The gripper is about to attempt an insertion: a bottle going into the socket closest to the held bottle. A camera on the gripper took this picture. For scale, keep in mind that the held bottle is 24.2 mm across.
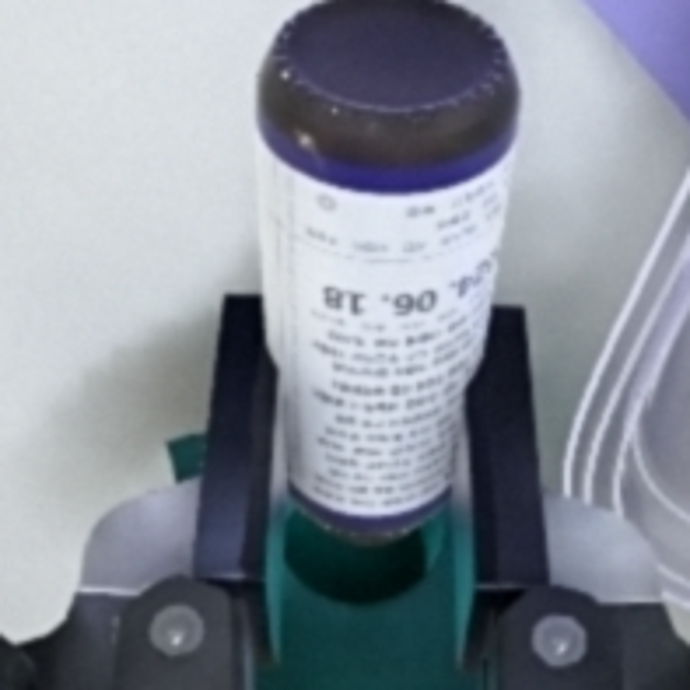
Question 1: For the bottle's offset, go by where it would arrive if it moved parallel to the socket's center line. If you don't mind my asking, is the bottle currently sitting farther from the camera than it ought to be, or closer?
closer
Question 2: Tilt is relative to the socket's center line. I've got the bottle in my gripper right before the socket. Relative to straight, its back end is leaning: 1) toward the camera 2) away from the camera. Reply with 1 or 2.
2
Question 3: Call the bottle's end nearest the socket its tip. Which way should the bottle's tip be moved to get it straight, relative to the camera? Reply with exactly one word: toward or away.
away
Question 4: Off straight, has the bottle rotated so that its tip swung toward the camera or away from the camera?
Toward the camera
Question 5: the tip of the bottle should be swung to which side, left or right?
left
